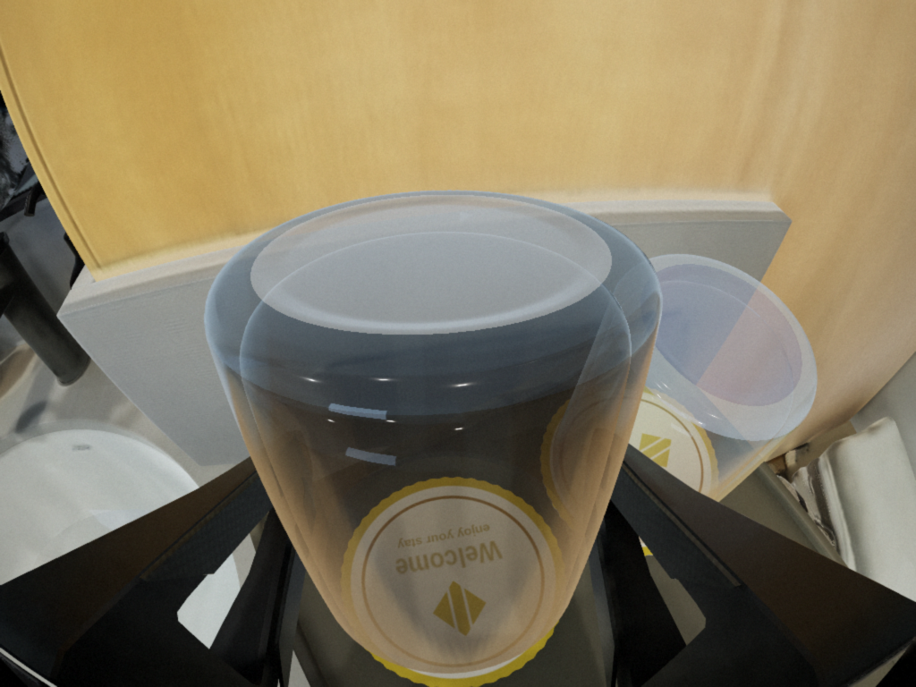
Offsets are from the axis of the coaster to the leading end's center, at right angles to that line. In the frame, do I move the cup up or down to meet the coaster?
down
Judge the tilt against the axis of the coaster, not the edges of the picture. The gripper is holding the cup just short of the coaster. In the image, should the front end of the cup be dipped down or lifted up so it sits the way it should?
up
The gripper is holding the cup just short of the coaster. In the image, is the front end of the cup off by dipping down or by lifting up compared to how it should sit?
down
